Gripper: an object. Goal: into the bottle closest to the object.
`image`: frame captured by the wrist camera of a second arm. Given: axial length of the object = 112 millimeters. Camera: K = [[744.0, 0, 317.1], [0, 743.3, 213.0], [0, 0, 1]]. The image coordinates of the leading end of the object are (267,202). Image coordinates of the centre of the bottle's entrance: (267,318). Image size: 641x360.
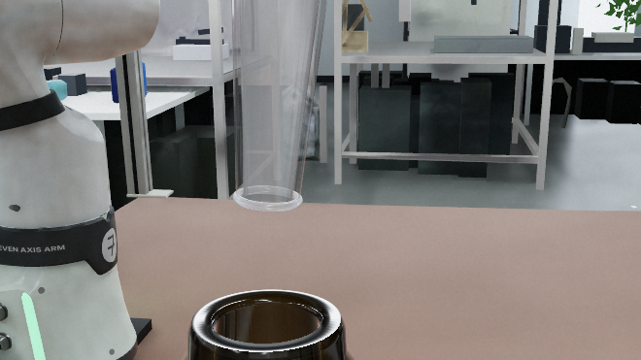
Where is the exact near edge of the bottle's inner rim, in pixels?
(267,342)
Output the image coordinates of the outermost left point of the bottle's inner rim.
(212,320)
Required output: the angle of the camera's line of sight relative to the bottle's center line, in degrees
66 deg
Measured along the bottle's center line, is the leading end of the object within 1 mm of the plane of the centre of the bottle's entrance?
No
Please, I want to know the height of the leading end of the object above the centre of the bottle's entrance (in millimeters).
22 mm
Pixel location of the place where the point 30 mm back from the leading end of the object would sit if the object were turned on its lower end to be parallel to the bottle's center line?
(262,28)
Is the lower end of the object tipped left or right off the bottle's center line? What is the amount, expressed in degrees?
Left, 5 deg
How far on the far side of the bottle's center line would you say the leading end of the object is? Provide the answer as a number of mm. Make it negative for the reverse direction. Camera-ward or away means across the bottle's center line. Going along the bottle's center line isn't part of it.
0
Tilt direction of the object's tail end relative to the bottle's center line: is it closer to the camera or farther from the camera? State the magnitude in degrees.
Closer, 2 deg
